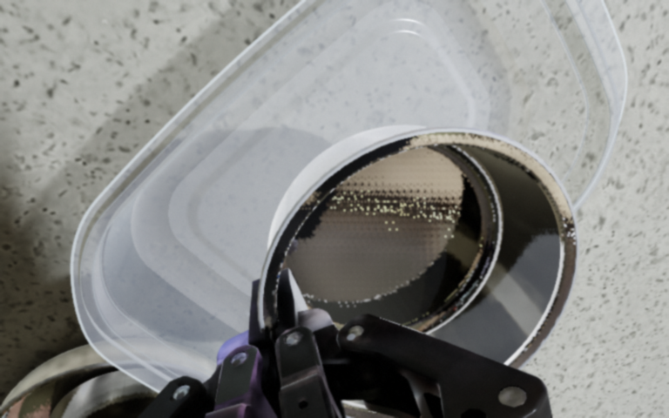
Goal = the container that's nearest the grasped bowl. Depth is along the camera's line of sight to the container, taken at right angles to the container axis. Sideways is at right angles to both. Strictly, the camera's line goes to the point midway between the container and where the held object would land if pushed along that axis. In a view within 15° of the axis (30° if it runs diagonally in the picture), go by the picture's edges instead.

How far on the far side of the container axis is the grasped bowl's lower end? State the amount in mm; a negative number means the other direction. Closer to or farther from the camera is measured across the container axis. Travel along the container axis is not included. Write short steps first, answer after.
Leading end at (386, 239), container at (370, 215)
Gap along the axis ≈ 8.2 mm
Pushed straight in, it lands at (379, 229)
Its miss has a component of 17.0 px farther from the camera
Scale that way ≈ 1.99 px/mm
Offset = 17.0 / 1.99 = 8.5 mm
Final answer: 8.5

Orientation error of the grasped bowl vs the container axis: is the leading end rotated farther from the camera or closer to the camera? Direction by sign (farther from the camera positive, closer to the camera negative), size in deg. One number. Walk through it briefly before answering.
If it were straight, the grasped bowl would be seen about 37° from end-on
It's seen about 31° from end-on
Its back end leans 37 - 31 = 6° closer to the camera, so its leading end points farther from the camera
Final answer: 6
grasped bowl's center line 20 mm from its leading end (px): (403, 262)
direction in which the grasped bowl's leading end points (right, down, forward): [-0.23, -0.36, 0.91]
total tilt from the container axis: 7°
